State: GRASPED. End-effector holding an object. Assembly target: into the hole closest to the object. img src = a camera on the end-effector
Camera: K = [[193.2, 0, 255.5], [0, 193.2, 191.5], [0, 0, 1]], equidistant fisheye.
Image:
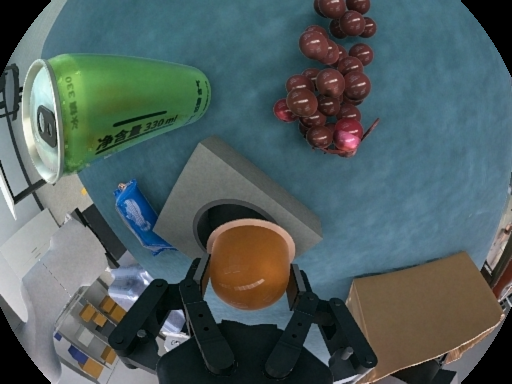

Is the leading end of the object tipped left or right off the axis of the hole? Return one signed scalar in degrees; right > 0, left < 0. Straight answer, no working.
-9
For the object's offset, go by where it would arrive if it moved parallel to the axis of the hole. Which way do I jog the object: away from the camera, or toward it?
away
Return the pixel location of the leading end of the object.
[250, 253]
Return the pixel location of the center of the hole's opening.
[236, 239]
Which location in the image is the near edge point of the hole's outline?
[245, 206]
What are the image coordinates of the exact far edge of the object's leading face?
[241, 277]
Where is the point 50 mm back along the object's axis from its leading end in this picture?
[248, 301]
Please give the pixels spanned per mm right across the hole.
1.0
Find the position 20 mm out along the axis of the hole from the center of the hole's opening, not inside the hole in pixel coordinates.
[230, 253]
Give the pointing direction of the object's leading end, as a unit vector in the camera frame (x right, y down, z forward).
[0.02, -0.49, 0.87]
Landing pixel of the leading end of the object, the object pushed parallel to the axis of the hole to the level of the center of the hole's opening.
[254, 239]
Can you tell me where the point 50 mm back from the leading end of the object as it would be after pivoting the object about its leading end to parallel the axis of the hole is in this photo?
[238, 299]
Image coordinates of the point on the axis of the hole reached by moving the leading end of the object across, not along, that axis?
[231, 252]
